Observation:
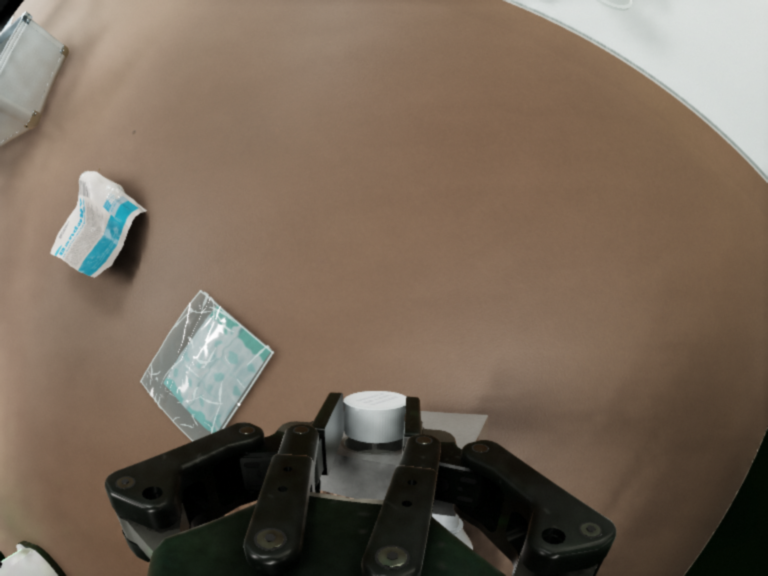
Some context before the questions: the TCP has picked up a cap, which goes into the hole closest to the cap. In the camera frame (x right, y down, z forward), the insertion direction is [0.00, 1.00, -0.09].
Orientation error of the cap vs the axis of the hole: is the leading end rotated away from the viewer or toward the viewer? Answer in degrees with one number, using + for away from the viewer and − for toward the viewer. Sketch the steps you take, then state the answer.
If it were straight, the cap would be seen about 72° from end-on
It's seen about 69° from end-on
Its back end leans 72 - 69 = 3° toward the viewer, so its leading end points away from the viewer
Final answer: 3
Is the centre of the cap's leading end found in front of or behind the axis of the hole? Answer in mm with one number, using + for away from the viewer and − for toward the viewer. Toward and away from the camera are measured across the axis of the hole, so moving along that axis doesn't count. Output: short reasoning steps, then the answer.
Leading end at (376,430), hole at (375,442)
Gap along the axis ≈ 8.9 mm
Pushed straight in, it lands at (376,448)
Its miss has a component of 5.9 px toward the viewer
Scale that way ≈ 0.69 px/mm
Offset = 5.9 / 0.69 = 8.6 mm
Final answer: -8.6
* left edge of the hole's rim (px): (344,442)
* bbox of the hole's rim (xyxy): [344, 433, 407, 453]
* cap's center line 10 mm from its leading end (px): (376,410)
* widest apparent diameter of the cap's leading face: 65 px
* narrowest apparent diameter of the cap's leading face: 23 px
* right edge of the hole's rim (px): (407,442)
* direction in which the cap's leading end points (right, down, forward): [0.00, 1.00, -0.03]
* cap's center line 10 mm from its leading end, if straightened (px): (376,410)
